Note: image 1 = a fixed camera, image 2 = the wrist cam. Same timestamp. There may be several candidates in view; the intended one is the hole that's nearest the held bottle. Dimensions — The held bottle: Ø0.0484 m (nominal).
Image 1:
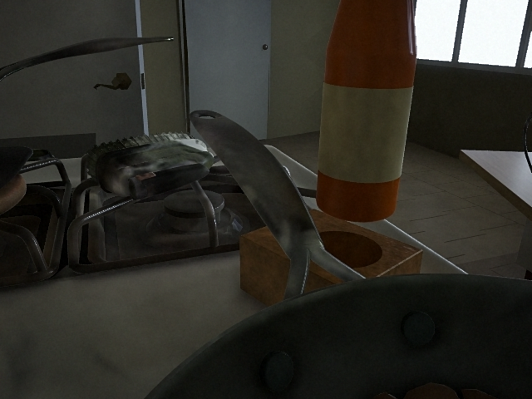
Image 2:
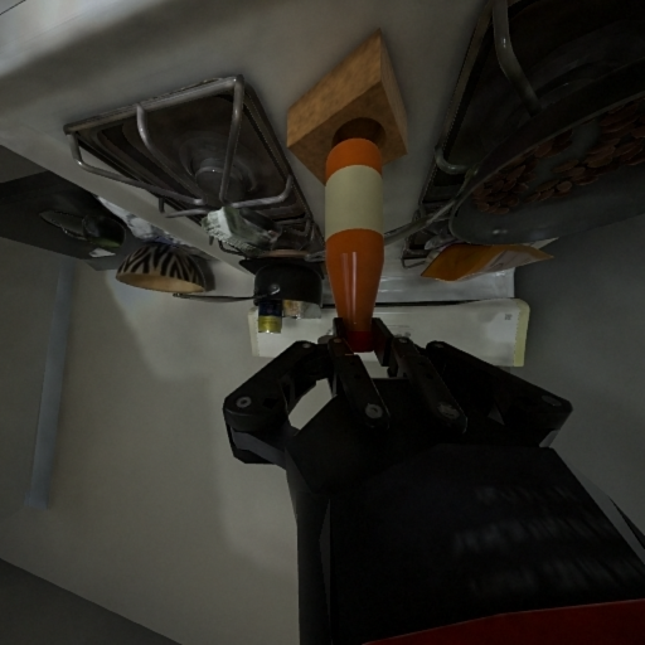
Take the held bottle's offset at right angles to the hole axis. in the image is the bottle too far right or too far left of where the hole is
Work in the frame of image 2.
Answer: too far left
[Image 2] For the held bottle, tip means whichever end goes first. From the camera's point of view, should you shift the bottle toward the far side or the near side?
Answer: The far side
